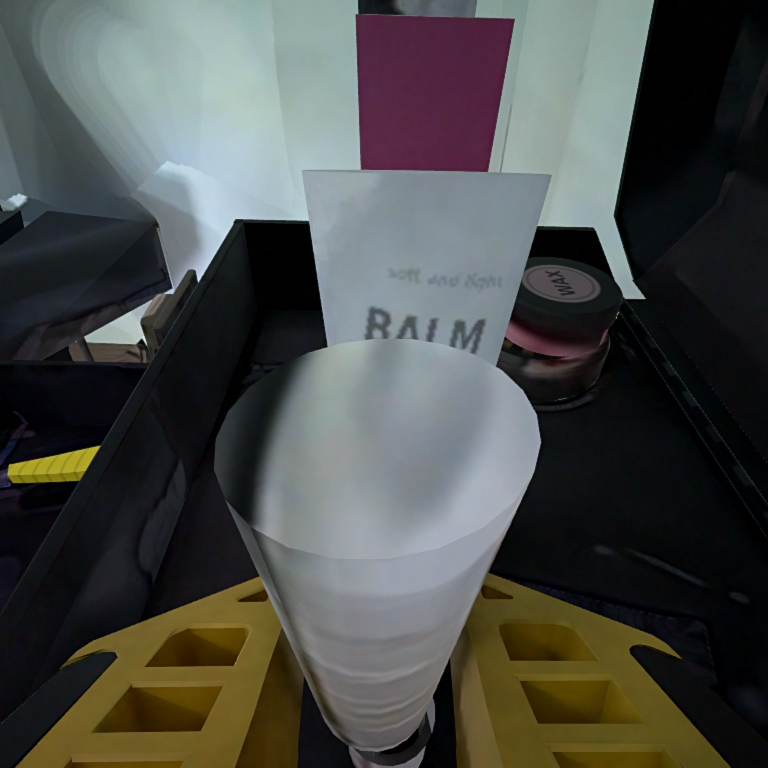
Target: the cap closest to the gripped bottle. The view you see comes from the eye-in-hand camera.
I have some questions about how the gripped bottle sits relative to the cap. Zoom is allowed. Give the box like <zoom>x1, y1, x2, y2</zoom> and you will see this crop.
<zoom>270, 528, 510, 768</zoom>
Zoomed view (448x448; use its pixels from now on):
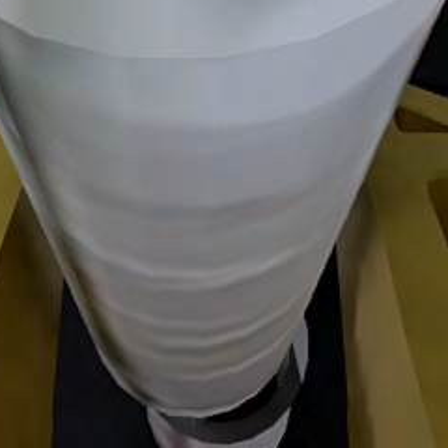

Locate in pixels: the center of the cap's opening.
x=220, y=338

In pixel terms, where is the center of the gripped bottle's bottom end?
x=191, y=345

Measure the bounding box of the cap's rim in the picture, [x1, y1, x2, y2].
[151, 264, 290, 420]

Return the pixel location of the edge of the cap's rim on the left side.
x=151, y=334

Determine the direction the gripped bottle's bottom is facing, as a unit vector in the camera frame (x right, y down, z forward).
[-0.02, 0.72, 0.69]

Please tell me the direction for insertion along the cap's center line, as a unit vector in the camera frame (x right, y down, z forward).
[-0.02, 0.77, 0.64]

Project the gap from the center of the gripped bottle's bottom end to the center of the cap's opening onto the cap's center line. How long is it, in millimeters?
3.0 mm

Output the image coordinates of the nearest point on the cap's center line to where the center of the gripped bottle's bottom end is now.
x=221, y=330

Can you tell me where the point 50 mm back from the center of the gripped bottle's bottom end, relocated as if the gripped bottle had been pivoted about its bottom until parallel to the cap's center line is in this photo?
x=193, y=169

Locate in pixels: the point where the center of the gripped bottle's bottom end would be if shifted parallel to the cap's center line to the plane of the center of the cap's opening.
x=190, y=353

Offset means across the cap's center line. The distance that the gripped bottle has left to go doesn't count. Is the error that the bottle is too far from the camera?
No

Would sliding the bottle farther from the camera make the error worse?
No

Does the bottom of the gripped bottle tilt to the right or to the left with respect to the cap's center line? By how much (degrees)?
0°

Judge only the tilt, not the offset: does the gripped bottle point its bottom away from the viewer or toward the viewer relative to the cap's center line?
Away

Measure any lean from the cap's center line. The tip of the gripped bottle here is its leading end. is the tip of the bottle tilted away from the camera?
yes

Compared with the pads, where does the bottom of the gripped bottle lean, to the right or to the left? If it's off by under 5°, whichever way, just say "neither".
neither

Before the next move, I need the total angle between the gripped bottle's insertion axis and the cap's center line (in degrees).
4°
